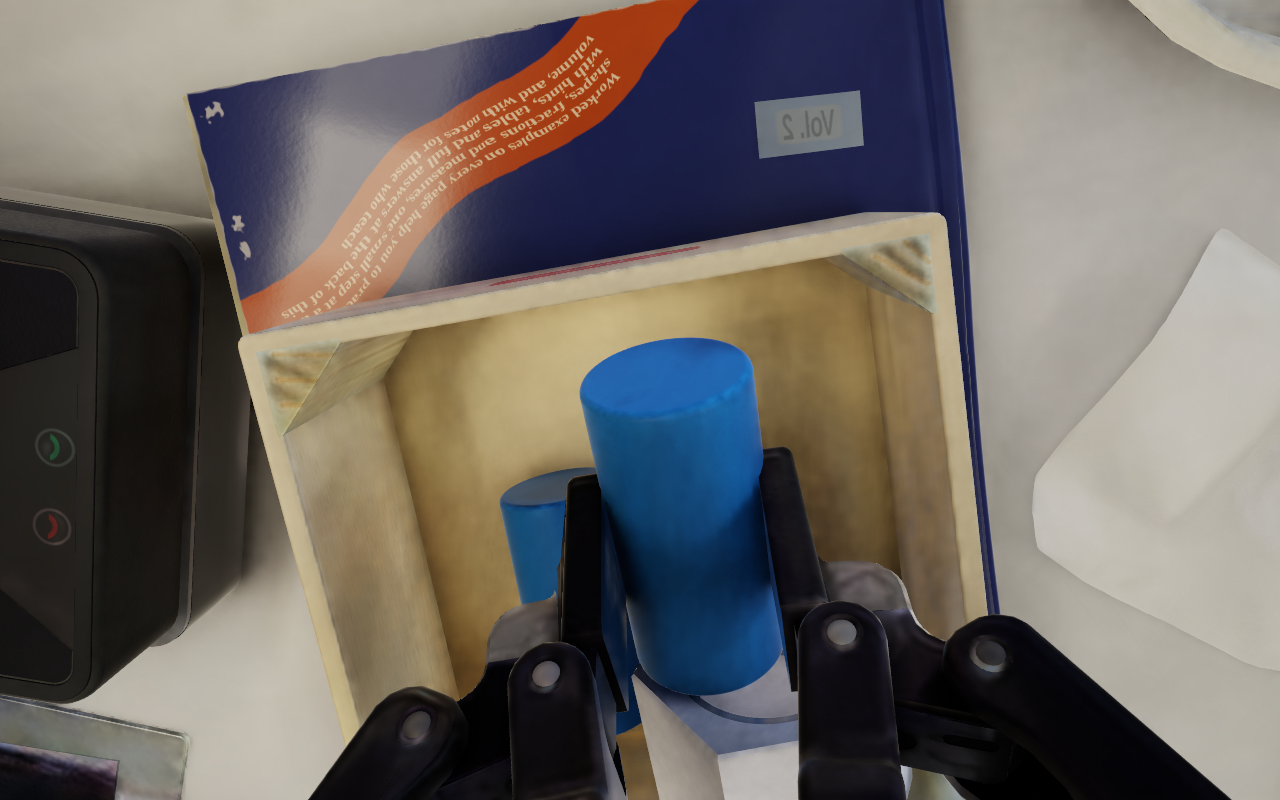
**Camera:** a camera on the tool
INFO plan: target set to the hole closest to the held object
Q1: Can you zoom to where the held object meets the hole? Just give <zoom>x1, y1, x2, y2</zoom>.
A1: <zoom>380, 240, 920, 780</zoom>
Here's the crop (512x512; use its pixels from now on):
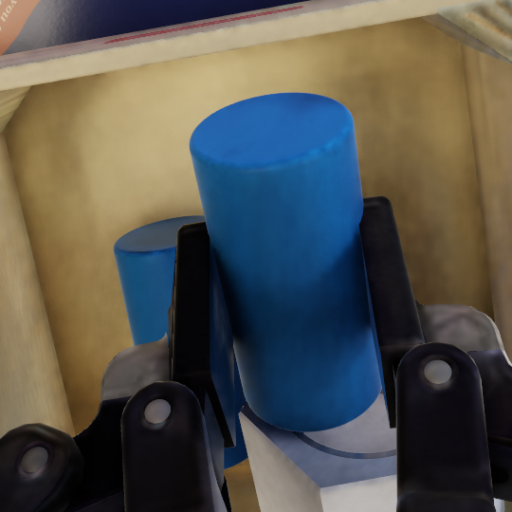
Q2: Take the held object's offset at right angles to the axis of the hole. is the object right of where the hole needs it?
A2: no
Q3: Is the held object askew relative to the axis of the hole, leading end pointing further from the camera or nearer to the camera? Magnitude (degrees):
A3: Further, 1°
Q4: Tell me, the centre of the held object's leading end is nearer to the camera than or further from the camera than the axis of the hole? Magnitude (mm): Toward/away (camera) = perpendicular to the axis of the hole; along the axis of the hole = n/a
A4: Further, 3.0 mm
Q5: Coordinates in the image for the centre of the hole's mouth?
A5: [367, 388]
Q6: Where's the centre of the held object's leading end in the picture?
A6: [313, 381]
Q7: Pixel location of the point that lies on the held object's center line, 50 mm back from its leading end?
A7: [277, 174]
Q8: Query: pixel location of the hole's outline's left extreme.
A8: [284, 399]
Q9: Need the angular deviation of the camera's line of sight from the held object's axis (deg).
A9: 48°
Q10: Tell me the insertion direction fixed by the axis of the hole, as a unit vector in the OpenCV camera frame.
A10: [0.17, 0.88, 0.44]
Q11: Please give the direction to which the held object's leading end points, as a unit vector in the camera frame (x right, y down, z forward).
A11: [0.17, 0.88, 0.45]
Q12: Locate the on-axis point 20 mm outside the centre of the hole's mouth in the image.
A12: [356, 310]
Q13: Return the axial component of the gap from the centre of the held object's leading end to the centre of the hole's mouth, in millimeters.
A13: 1.1 mm
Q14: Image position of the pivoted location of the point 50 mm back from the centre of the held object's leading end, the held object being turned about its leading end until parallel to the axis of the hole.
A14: [277, 173]
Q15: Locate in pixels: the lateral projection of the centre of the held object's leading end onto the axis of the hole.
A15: [367, 384]
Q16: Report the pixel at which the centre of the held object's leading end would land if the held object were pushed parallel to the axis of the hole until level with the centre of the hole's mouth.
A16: [314, 385]
